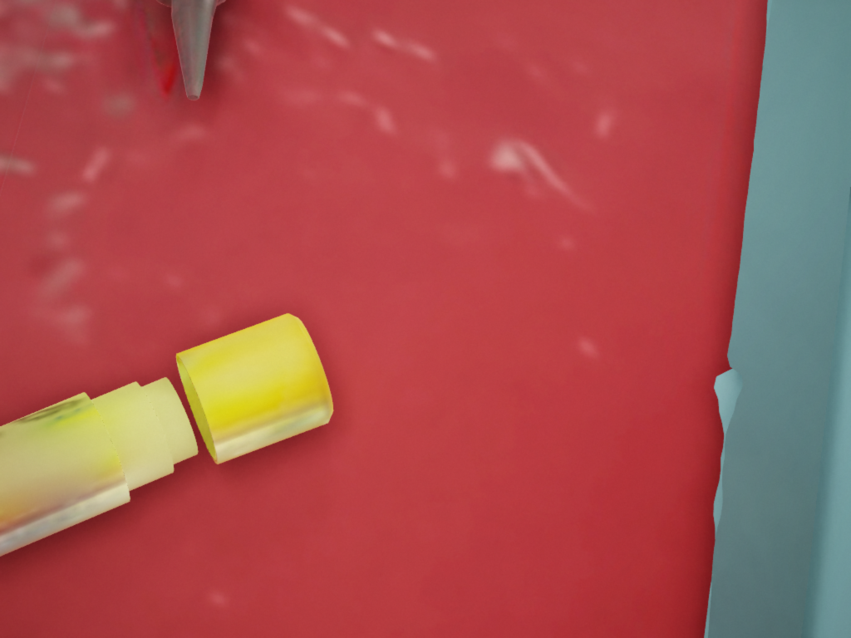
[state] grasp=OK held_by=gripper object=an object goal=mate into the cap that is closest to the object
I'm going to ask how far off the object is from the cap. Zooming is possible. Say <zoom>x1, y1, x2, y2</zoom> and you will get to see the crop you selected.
<zoom>0, 270, 330, 600</zoom>
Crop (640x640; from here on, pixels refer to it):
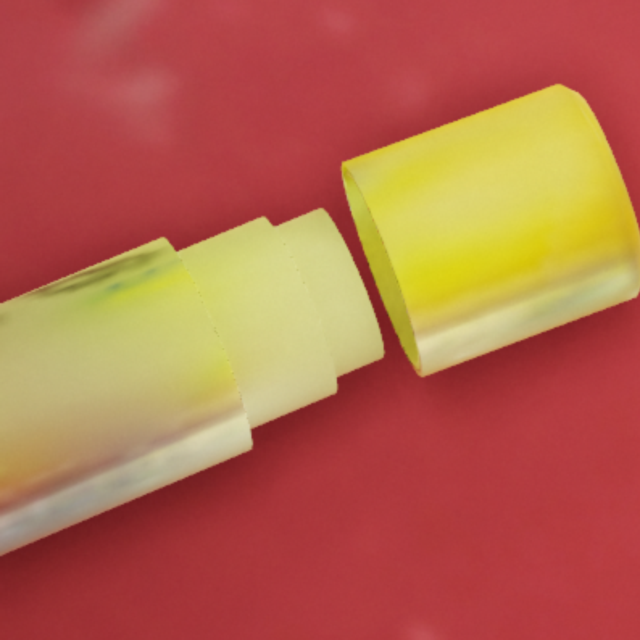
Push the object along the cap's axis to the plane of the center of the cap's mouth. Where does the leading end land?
(380, 272)
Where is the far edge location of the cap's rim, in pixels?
(373, 273)
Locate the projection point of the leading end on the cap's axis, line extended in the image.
(352, 280)
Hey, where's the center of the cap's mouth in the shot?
(382, 269)
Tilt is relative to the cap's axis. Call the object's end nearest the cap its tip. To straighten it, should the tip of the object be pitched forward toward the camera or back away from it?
The tip should be pitched forward toward the camera.
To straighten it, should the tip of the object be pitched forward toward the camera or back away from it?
The tip should be pitched forward toward the camera.
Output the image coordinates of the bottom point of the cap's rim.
(417, 364)
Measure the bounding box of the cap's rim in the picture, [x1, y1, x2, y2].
[346, 175, 417, 363]
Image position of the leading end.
(351, 282)
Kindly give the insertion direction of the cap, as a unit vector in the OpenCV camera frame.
[0.92, -0.34, 0.19]
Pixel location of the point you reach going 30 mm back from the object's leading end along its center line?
(86, 393)
